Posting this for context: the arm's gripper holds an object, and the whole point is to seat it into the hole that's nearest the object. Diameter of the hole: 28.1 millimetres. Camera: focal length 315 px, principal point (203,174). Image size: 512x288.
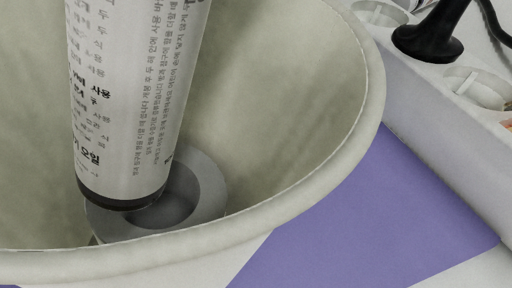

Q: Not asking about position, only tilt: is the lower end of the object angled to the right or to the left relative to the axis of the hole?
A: left

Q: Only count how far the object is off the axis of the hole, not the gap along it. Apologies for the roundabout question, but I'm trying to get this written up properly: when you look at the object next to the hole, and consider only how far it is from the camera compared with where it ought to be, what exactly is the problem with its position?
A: It's too close to the camera

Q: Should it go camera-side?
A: No.

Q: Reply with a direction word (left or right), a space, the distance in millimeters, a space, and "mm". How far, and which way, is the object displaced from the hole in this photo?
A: left 9.6 mm

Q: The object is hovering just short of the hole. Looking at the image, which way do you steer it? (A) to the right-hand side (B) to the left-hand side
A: A

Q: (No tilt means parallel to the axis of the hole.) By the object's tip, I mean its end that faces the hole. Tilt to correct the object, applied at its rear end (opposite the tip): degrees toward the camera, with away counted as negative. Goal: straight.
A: 3°

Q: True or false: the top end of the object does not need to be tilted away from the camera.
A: True
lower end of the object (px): (122,179)
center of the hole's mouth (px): (157,190)
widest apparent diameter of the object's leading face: 88 px
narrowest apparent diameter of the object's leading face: 65 px
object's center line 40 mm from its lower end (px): (134,39)
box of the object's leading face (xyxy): [76, 149, 164, 214]
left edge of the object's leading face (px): (76,181)
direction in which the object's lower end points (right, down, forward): [-0.24, 0.66, 0.71]
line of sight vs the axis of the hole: 34°
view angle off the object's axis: 41°
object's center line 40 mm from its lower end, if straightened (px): (88,45)
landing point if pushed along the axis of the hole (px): (129,206)
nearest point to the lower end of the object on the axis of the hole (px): (154,162)
